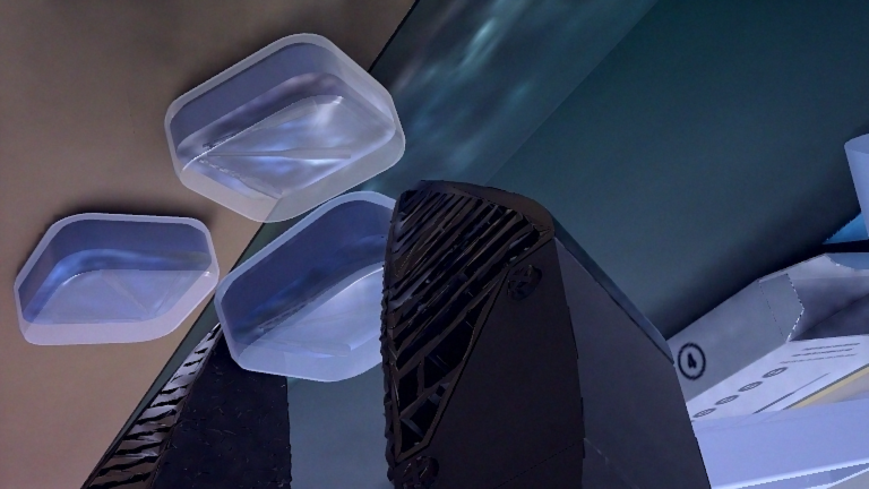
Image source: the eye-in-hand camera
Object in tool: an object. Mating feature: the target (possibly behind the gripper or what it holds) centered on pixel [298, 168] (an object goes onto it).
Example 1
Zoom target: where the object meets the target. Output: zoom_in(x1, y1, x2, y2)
zoom_in(150, 30, 560, 440)
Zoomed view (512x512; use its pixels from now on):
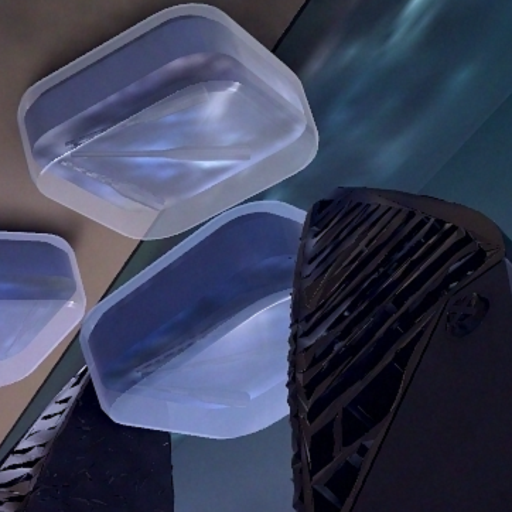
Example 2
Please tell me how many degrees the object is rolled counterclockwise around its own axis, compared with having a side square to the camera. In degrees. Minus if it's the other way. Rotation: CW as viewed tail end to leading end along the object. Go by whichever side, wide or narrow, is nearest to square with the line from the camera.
28
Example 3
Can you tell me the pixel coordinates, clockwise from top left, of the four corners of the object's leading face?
(53, 329), (252, 182), (391, 244), (213, 366)
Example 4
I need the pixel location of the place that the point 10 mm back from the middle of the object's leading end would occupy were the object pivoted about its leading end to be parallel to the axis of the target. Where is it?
(250, 349)
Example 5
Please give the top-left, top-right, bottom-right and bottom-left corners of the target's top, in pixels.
(15, 188), (224, 70), (336, 157), (153, 253)
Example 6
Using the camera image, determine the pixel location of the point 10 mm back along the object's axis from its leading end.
(255, 345)
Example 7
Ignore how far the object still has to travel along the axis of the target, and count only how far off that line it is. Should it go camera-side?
No.
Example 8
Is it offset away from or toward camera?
Toward
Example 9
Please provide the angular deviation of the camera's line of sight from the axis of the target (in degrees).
61°
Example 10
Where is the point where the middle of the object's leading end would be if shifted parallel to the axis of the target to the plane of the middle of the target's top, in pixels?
(192, 159)
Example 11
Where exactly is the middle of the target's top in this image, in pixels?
(184, 172)
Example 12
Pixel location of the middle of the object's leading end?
(230, 284)
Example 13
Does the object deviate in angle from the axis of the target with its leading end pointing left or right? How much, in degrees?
left, 4°
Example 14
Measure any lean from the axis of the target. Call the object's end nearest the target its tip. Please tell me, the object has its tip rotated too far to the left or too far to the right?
Too far to the left.
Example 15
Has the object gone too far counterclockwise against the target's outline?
Yes
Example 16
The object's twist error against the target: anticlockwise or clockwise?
The twist error is anticlockwise.
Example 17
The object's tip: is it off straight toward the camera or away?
Away, by 3°.
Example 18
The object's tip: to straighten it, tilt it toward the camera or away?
Toward, by 3°.
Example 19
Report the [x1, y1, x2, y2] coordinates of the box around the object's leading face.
[53, 182, 391, 366]
